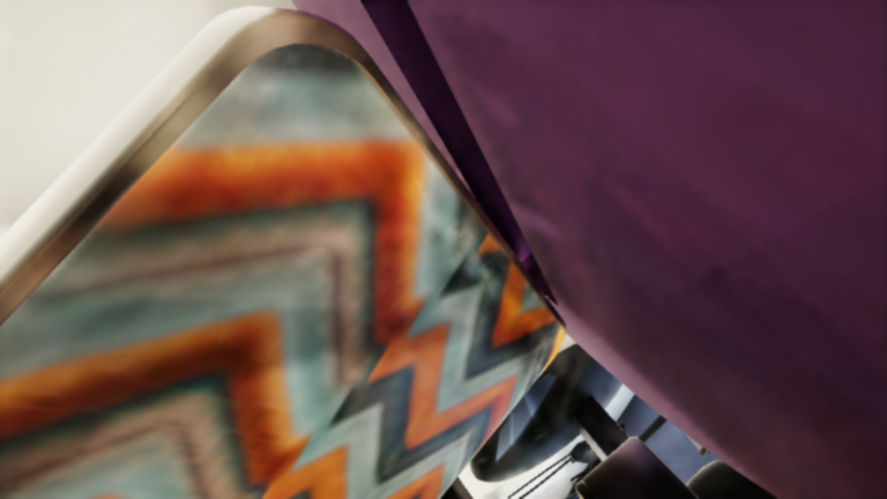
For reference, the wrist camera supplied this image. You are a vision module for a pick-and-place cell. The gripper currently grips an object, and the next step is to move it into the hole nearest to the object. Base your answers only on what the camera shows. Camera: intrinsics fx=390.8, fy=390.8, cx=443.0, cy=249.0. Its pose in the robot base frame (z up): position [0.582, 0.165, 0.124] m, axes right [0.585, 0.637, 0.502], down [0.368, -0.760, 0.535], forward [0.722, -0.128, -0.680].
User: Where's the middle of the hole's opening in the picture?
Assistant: (475, 173)

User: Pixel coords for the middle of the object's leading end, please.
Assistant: (482, 226)

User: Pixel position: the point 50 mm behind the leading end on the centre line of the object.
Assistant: (264, 480)

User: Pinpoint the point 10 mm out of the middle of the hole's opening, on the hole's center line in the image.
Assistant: (429, 213)

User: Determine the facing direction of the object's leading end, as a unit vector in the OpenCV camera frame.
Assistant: [0.65, -0.76, 0.07]

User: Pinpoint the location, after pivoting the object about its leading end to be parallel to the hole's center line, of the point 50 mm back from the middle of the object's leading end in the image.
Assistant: (235, 442)

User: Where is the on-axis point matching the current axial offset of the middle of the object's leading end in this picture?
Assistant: (450, 194)

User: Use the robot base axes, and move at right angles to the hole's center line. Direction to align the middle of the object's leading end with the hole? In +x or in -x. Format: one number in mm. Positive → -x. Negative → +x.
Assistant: 2.6

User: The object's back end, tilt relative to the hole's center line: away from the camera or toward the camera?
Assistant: toward

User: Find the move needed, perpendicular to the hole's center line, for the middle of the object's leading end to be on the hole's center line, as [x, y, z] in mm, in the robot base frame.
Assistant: [-2.6, 0.6, -7.4]

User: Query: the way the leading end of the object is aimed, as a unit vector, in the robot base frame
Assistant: [0.15, 0.98, -0.12]

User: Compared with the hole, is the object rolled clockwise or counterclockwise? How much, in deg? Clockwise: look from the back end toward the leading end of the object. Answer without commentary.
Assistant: 0 deg

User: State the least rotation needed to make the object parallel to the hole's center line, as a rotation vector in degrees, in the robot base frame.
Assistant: [7, -2, -4]

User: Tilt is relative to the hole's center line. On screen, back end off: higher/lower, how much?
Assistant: Lower, 8°

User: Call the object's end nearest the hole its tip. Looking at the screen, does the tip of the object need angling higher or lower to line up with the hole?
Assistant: Lower

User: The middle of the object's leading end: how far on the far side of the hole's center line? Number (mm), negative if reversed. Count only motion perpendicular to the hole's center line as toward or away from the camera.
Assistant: -3.4

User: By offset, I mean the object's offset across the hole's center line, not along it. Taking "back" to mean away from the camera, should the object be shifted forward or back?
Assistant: back
